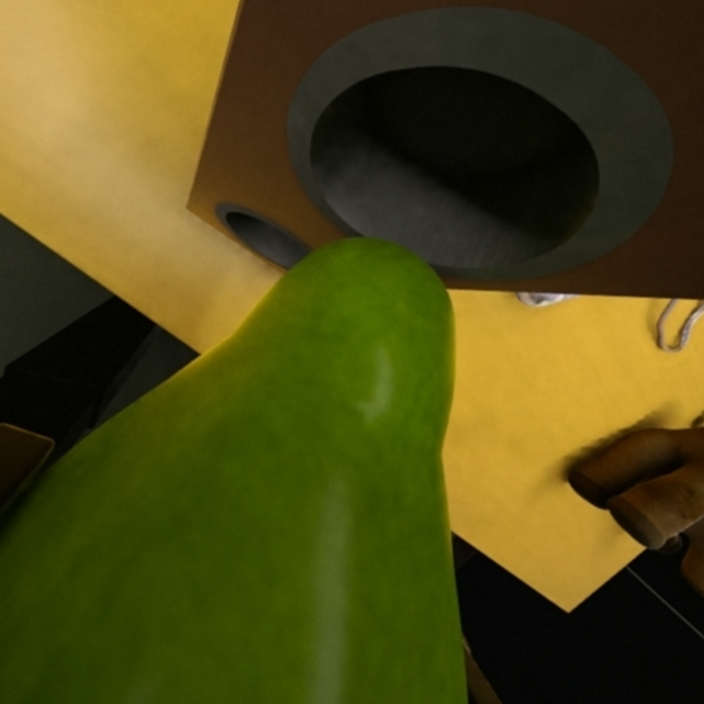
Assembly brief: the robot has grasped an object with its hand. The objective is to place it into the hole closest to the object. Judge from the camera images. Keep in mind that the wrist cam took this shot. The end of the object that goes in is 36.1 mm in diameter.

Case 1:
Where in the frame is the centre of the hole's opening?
[419, 200]
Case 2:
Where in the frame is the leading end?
[391, 255]
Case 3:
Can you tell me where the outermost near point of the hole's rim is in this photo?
[483, 70]
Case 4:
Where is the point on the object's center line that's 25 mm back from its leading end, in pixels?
[333, 374]
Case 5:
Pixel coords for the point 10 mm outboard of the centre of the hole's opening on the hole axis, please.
[391, 256]
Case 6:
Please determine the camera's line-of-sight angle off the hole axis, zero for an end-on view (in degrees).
53
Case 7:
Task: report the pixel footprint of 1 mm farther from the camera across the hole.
4.4
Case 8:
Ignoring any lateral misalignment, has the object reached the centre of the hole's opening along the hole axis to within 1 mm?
No
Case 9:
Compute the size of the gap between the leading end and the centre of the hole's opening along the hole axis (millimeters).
3.3
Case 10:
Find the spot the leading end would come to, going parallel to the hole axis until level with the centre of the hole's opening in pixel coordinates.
[399, 241]
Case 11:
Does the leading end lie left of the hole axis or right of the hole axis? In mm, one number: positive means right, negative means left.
0.0
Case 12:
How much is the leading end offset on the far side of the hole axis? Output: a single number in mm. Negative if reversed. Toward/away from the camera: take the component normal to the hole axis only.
13.4
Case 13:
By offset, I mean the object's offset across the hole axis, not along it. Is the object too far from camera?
Yes
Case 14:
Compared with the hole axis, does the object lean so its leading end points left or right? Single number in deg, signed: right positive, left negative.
0
